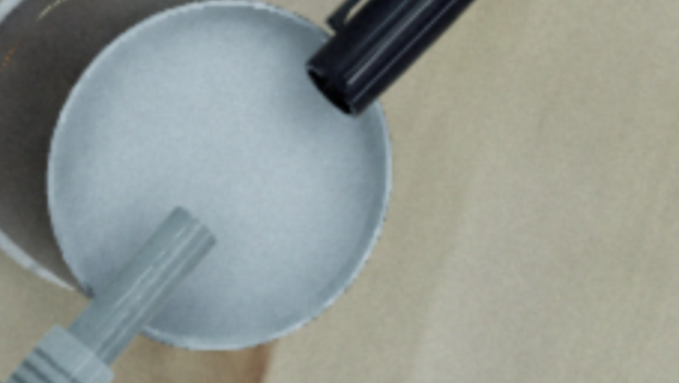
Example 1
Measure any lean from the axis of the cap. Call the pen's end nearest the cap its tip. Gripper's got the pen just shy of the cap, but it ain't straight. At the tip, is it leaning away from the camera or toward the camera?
Away
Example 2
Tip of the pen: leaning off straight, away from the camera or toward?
Away
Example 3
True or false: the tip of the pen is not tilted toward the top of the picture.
False
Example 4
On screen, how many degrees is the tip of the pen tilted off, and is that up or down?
4°, up
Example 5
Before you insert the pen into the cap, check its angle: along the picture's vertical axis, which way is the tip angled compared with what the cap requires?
Up
